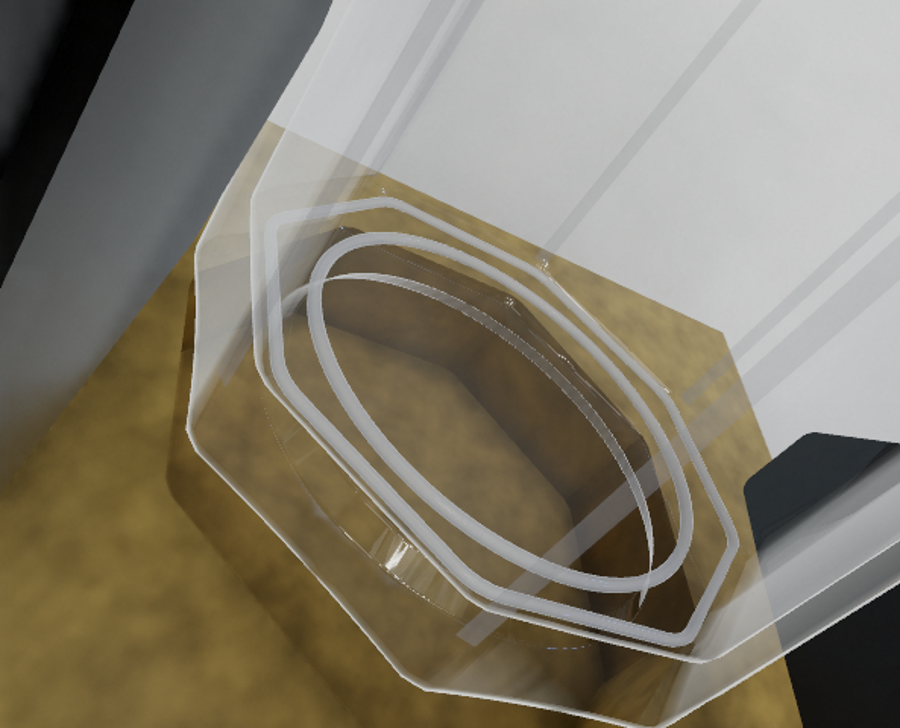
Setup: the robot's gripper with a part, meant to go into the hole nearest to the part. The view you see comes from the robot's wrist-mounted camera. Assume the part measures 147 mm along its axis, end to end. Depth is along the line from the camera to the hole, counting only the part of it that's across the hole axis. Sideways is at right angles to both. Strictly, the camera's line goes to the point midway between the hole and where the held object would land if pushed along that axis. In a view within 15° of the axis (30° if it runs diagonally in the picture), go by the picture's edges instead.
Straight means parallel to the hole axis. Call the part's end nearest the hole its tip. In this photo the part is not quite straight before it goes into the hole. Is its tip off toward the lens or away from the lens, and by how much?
Toward the lens, 7°
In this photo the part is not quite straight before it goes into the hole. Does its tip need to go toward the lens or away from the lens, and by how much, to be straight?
Away from the lens, 7°
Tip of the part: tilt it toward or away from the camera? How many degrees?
Away, 7°
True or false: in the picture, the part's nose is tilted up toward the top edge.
False
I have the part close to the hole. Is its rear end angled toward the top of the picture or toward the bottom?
Top
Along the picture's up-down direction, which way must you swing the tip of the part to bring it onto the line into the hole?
Upward
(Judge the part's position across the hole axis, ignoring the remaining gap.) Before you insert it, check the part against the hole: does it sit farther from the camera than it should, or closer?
Closer
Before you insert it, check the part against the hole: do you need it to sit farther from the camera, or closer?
Farther
